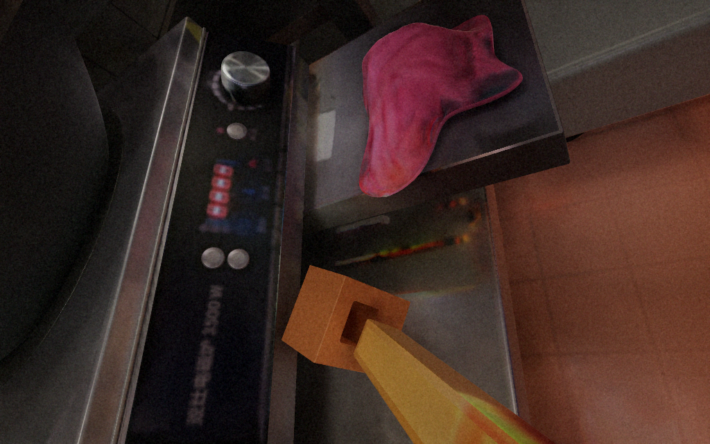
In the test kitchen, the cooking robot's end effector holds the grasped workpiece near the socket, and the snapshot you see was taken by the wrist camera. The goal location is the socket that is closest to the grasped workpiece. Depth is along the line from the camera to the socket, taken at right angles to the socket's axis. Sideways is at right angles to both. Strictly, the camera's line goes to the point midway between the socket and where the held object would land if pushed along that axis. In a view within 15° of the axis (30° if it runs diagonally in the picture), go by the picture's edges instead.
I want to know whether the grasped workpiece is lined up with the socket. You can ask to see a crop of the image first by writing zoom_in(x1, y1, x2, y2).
zoom_in(300, 184, 560, 444)
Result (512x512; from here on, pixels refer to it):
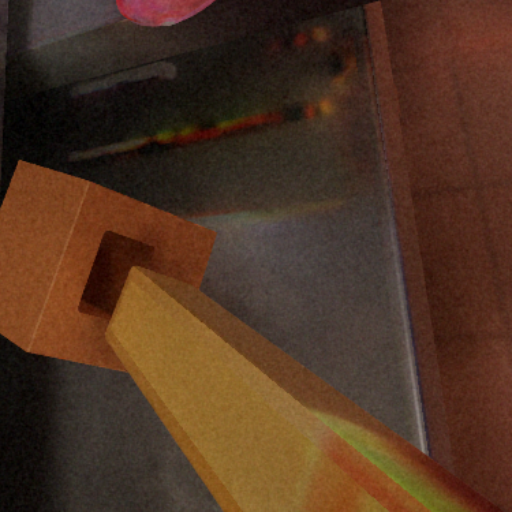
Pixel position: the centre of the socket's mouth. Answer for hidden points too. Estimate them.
(117, 278)
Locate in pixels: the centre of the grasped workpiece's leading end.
(148, 310)
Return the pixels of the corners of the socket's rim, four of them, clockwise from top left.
(105, 229), (156, 247), (129, 325), (76, 311)
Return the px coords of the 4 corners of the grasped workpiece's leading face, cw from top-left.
(130, 263), (192, 285), (165, 357), (102, 337)
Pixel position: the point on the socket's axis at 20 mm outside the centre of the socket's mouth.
(157, 296)
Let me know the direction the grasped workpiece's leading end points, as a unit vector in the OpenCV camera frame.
[-0.27, -0.01, 0.96]
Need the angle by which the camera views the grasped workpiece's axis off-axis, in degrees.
26 degrees
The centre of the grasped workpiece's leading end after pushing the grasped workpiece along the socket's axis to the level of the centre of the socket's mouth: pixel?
(123, 298)
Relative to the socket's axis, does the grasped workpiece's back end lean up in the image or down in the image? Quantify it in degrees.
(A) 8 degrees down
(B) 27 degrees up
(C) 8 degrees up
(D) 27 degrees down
A
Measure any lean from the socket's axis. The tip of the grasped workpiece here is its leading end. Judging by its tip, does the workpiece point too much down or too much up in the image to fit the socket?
up
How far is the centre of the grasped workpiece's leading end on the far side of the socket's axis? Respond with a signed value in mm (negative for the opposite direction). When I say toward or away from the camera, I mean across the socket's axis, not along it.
6.2
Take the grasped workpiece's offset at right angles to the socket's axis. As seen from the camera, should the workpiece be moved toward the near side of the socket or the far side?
near
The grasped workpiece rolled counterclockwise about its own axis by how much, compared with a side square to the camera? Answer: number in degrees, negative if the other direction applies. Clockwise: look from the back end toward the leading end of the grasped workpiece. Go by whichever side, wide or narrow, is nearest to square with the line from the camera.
24
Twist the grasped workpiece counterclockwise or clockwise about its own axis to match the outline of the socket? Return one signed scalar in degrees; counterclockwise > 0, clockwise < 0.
-1
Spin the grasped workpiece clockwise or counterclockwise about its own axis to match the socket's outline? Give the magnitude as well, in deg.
clockwise, 1 degree
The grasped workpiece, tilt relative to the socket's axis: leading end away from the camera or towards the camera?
away
